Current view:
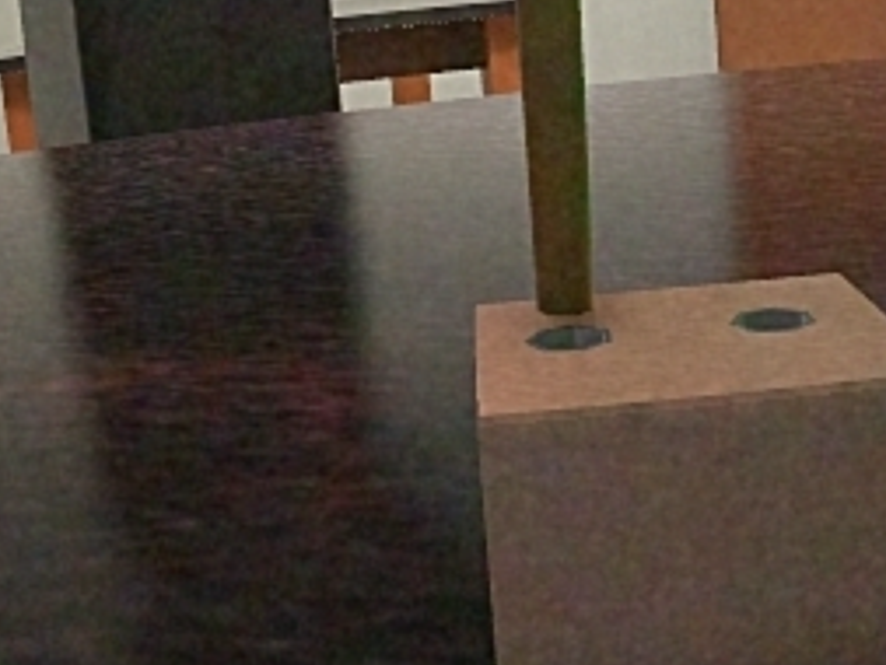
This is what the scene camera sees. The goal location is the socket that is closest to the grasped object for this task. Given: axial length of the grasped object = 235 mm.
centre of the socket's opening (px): (569, 338)
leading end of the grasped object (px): (566, 308)
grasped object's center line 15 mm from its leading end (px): (555, 117)
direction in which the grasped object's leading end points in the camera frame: [0.08, 0.97, 0.21]
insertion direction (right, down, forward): [0.09, 0.97, 0.21]
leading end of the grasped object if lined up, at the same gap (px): (568, 327)
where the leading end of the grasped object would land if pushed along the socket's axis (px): (567, 319)
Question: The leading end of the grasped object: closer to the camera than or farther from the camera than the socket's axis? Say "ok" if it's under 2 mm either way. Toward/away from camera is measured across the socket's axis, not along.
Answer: farther
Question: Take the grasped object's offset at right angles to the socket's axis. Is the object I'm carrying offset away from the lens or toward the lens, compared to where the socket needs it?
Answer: It's offset away from the lens.
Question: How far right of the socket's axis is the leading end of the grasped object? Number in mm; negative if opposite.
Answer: -0.1
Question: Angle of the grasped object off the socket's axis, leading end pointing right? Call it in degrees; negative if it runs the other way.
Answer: -1
